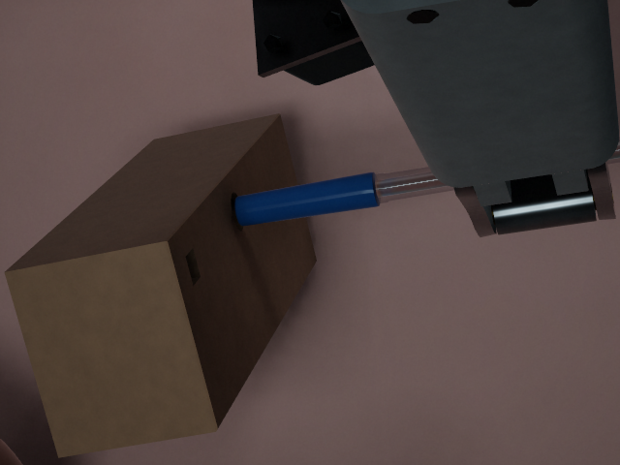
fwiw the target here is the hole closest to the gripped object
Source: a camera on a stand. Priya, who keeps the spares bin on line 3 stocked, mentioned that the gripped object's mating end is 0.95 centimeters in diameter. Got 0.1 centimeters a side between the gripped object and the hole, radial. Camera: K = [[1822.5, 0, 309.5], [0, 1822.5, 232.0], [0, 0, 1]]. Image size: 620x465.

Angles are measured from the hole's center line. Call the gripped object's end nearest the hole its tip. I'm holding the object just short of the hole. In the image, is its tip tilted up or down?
Up

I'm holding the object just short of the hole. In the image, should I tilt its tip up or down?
Down

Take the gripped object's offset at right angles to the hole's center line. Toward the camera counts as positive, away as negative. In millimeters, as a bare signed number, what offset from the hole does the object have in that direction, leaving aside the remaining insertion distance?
6.7
